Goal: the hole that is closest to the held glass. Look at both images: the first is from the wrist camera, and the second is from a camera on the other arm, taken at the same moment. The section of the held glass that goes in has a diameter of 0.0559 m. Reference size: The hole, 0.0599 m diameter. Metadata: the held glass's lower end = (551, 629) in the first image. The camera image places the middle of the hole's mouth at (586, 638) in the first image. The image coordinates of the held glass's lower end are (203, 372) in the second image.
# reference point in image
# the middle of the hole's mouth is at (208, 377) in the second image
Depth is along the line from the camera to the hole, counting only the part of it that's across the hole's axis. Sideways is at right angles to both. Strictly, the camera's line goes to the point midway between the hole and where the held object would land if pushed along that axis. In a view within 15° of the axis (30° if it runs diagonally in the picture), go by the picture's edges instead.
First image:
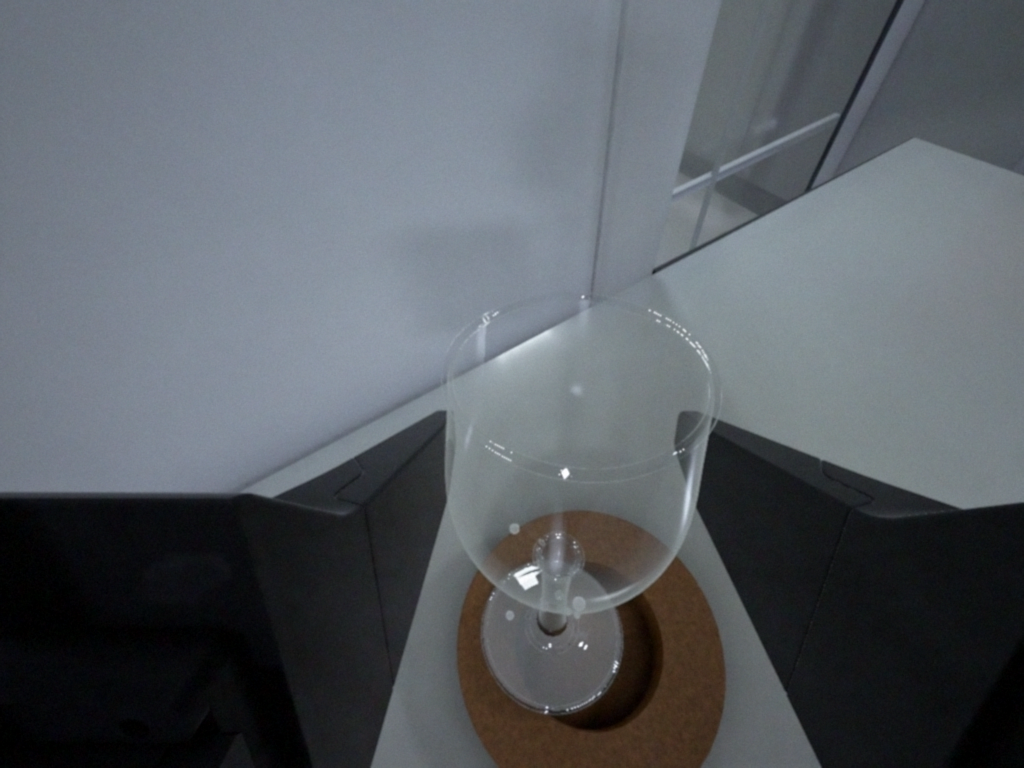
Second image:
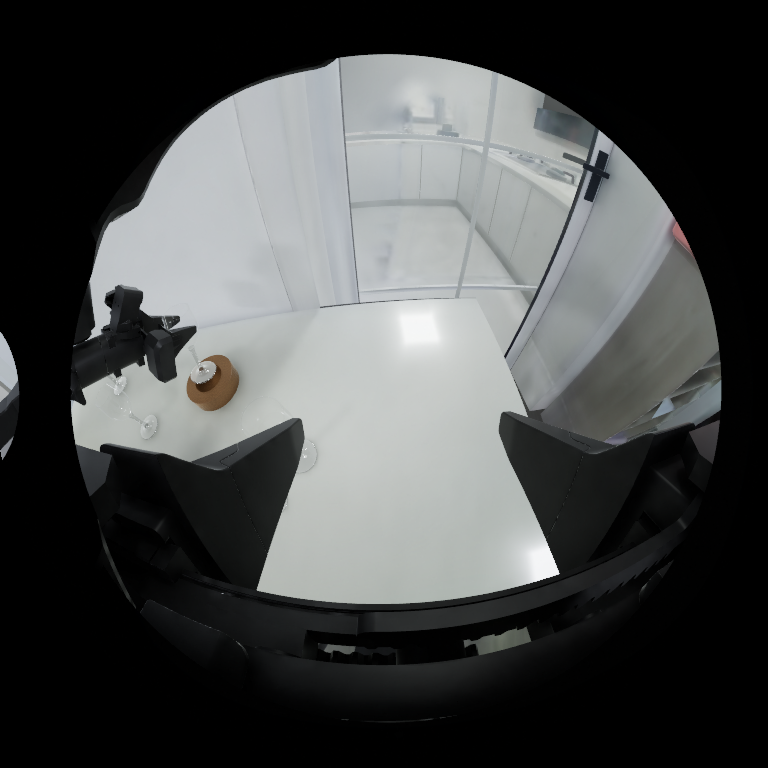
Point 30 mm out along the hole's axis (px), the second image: (199, 368)
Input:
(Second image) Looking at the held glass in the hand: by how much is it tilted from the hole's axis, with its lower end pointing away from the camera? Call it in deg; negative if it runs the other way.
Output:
0
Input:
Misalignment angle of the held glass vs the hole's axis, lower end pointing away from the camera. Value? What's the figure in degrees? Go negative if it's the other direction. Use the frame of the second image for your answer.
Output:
0
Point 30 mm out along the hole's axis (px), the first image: (593, 628)
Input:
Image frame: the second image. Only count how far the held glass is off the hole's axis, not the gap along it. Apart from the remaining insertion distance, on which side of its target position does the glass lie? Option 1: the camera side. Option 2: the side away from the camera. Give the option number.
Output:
2
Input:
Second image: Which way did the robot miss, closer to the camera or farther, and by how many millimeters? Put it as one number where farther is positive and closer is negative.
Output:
+14.6 mm
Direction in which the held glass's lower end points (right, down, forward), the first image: [0.03, 0.73, 0.69]
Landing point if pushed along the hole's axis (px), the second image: (204, 374)
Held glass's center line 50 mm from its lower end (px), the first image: (556, 576)
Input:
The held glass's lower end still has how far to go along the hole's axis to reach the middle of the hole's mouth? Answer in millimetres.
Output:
Can't tell exactly from this far: probably 0 to 38 mm. A closer look would help.
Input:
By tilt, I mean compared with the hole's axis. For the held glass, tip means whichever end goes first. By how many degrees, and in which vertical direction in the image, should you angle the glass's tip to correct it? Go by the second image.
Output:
11° up
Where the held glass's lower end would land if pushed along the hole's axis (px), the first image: (550, 631)
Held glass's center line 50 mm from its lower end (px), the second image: (193, 353)
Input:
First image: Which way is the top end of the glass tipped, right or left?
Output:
It's tipped right.
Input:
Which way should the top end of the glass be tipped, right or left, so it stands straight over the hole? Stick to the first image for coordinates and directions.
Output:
It should be tipped left.
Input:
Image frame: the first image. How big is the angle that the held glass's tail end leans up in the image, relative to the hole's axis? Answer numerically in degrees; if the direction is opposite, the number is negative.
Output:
11
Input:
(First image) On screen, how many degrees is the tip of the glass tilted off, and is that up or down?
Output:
11°, down
